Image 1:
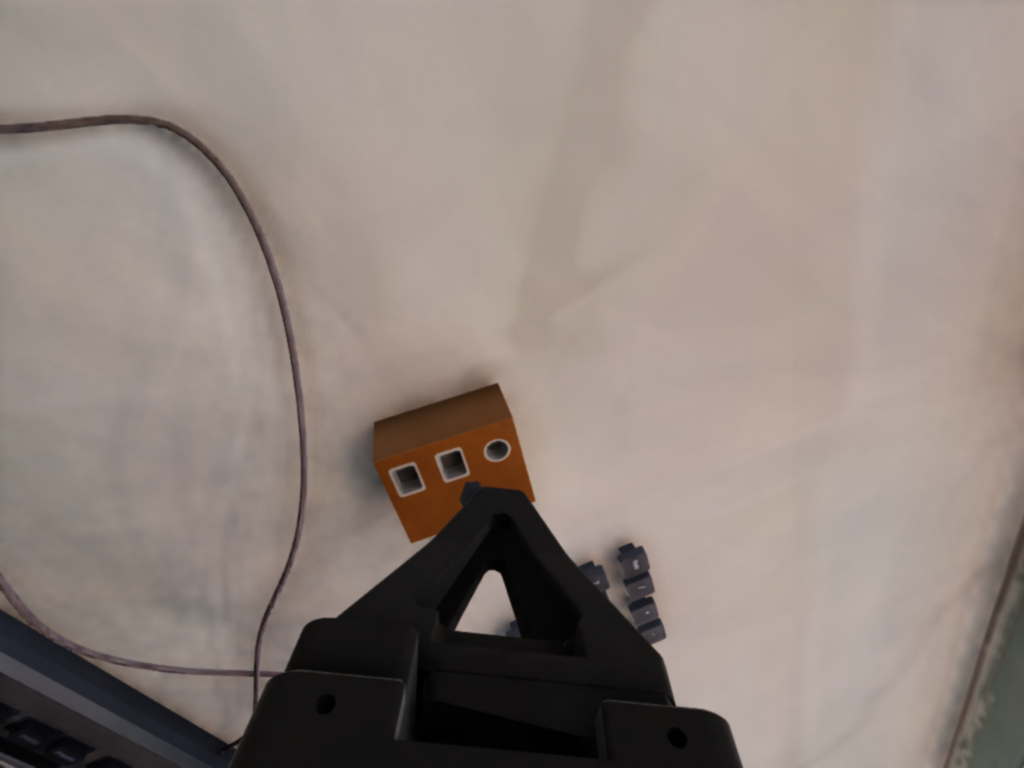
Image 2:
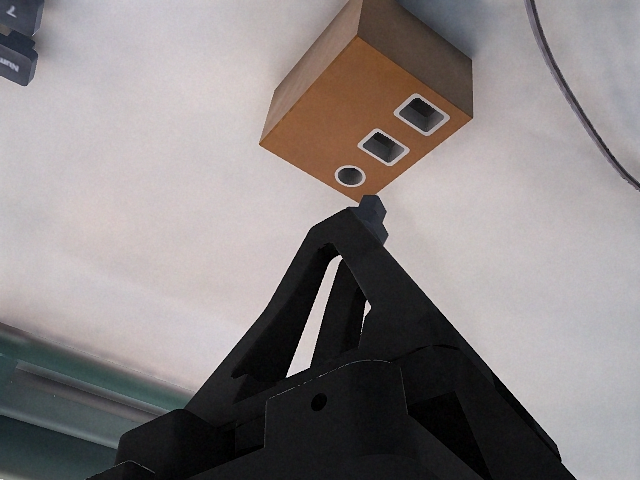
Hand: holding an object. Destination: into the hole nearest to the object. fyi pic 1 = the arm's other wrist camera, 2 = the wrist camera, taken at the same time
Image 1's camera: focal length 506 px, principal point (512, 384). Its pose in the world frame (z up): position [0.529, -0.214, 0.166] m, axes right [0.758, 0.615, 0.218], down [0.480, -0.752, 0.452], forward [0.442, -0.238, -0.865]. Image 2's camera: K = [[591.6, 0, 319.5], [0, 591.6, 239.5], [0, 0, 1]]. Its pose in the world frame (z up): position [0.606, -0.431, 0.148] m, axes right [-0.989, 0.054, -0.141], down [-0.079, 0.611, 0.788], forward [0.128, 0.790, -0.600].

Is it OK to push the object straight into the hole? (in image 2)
Not yet. Swing the object's rear end 13° right and 6° towards the camera, pivoting on its leading end. Roll it 31° counterclockwise, as seen from its rear end. Shift the object 4 mm towards the camera. Then slide it straight in.
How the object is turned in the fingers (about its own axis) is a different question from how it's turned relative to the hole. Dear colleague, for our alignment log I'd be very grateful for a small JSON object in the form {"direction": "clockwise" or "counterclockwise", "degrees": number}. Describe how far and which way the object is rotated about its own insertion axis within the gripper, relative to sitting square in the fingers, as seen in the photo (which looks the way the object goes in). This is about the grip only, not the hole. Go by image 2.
{"direction": "clockwise", "degrees": 12}
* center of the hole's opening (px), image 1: (452, 465)
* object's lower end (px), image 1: (469, 491)
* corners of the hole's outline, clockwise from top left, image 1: (437, 456), (459, 449), (467, 473), (446, 480)
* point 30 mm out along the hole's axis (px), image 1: (463, 518)
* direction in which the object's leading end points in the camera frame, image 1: [-0.45, -0.48, 0.76]
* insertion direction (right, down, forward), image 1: [-0.22, -0.45, 0.86]
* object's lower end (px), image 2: (374, 203)
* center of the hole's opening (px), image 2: (383, 147)
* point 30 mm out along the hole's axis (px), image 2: (375, 219)
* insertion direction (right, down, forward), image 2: [0.14, -0.79, 0.60]
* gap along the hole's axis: 20 mm
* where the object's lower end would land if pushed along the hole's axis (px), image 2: (380, 157)
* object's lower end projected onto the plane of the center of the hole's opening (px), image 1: (461, 457)
